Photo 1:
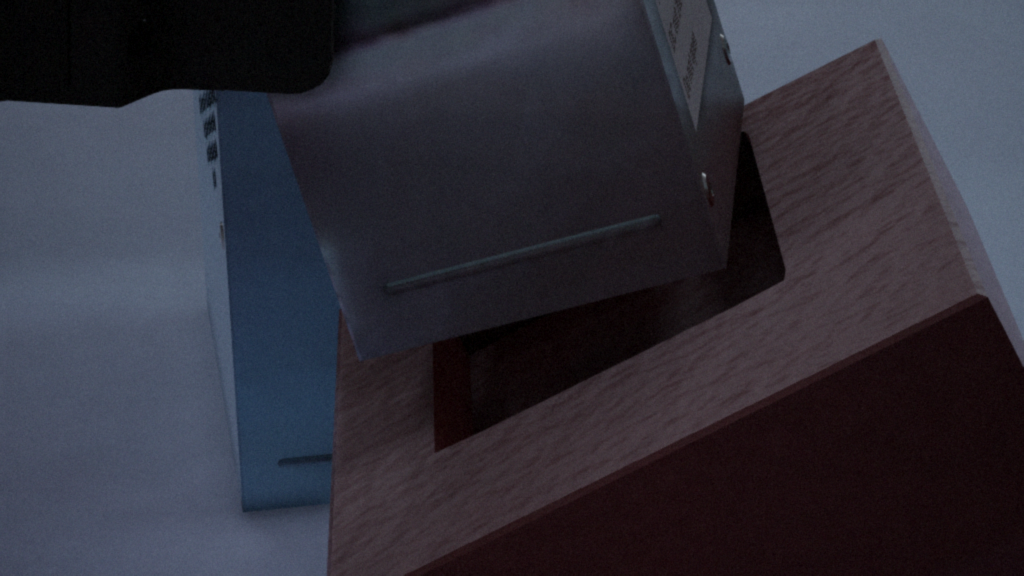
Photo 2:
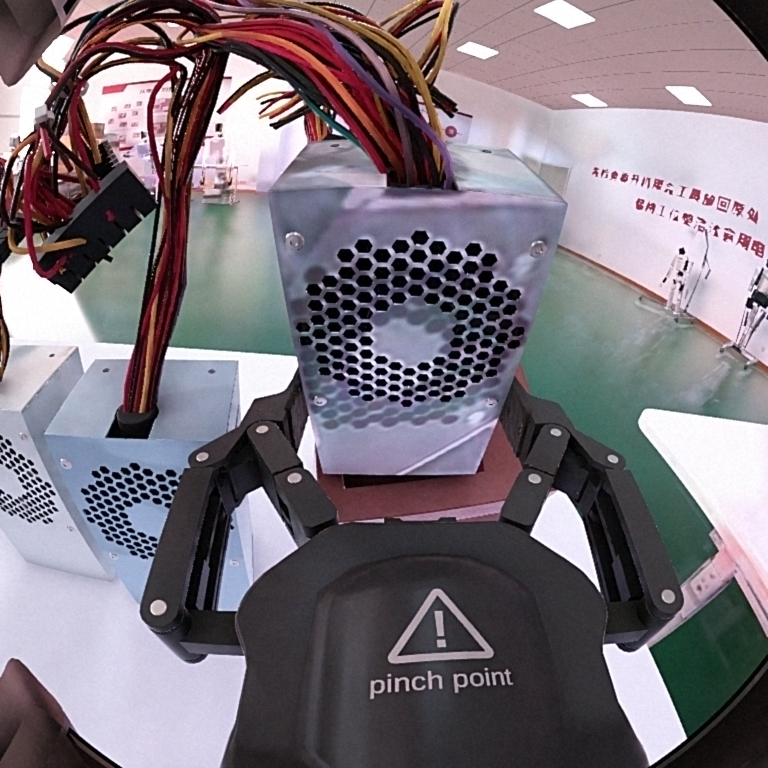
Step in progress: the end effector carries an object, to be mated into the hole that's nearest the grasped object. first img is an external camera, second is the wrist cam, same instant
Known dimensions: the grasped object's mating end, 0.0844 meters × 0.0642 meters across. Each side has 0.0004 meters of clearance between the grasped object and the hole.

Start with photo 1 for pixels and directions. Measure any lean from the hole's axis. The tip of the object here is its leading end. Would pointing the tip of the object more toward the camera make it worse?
No
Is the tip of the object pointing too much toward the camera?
No
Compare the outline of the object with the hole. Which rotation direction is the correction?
Counterclockwise
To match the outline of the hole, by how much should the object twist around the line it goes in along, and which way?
Anticlockwise, 7°.
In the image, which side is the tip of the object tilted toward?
Left
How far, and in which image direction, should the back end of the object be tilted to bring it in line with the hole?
10° to the left
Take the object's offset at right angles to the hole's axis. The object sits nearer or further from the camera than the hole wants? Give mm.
Further, 6.7 mm.
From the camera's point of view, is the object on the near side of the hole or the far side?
The far side.
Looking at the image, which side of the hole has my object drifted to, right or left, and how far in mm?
Left, 1.0 mm
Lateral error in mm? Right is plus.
-1.0 mm
